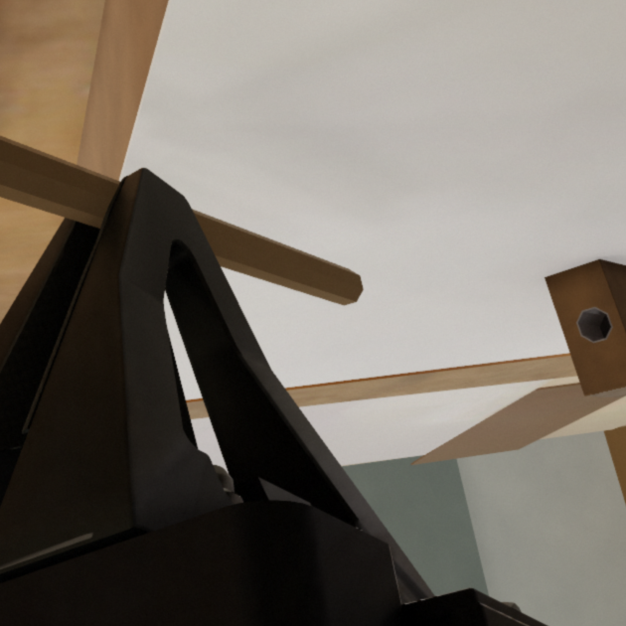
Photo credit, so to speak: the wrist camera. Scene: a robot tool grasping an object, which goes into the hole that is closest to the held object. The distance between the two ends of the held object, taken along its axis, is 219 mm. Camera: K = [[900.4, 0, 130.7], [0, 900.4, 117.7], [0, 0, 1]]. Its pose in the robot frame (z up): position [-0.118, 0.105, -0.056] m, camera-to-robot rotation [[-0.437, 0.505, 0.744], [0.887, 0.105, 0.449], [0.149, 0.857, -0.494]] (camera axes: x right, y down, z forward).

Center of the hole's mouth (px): (594, 324)
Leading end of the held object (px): (346, 287)
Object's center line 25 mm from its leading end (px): (296, 269)
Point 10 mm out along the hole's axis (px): (579, 322)
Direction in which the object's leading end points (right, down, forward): [0.63, 0.30, 0.72]
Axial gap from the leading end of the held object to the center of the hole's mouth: 0.1253 m
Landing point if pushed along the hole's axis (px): (584, 323)
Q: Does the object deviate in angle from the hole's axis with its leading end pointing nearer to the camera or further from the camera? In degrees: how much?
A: 11° further
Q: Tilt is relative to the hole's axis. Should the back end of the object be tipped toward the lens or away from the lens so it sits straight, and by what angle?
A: Away from the lens, 11°
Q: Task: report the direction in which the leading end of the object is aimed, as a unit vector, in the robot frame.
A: [0.41, 0.91, -0.01]
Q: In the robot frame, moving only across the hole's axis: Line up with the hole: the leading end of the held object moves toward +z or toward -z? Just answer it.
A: +z
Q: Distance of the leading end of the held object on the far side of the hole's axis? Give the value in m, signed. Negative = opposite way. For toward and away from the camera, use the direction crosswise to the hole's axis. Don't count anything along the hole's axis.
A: 0.0032
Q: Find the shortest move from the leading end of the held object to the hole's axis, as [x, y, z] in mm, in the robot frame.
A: [-2.8, 0.6, 1.4]
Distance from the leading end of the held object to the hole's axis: 0.0032 m
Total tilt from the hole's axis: 12°
